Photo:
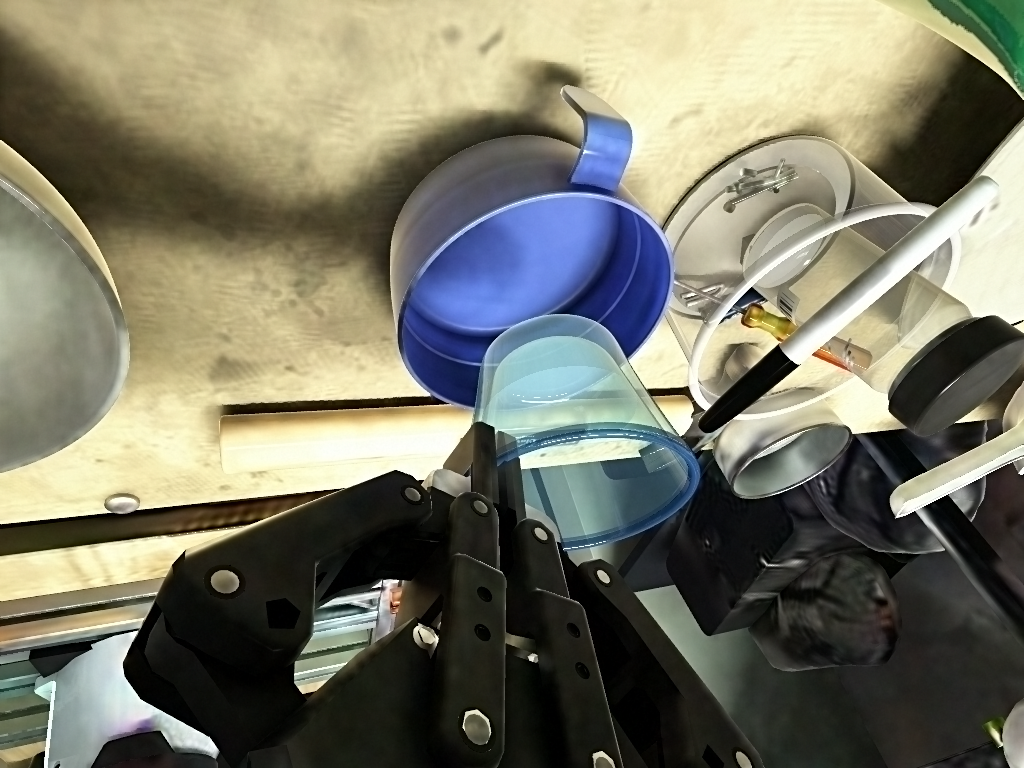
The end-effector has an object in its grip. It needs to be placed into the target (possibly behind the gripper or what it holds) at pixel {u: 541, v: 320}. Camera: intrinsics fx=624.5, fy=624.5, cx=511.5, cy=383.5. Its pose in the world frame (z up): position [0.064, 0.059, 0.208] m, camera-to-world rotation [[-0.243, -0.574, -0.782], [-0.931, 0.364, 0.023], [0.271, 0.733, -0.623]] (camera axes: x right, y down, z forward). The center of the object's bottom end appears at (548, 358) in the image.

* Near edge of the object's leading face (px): (529, 315)
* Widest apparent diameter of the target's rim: 280 px
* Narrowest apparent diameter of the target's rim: 193 px
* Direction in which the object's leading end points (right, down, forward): [-0.12, -0.79, 0.61]
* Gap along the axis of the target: 6.8 mm
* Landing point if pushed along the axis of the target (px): (543, 346)
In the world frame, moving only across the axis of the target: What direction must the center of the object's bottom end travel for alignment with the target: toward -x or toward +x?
+x
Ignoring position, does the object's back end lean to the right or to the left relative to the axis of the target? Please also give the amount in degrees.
9° left
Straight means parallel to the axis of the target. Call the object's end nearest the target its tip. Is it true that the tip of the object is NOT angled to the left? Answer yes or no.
yes
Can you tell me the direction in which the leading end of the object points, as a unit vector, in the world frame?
[0.00, -0.16, -0.99]
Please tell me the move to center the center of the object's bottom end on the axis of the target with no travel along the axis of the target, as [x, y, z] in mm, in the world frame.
[14.3, -2.2, 0.0]
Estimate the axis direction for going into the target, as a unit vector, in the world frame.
[0.00, 0.00, -1.00]
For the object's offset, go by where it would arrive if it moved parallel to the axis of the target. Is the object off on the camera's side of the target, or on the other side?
the other side
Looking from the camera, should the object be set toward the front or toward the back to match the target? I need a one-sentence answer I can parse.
It should be set toward the front.
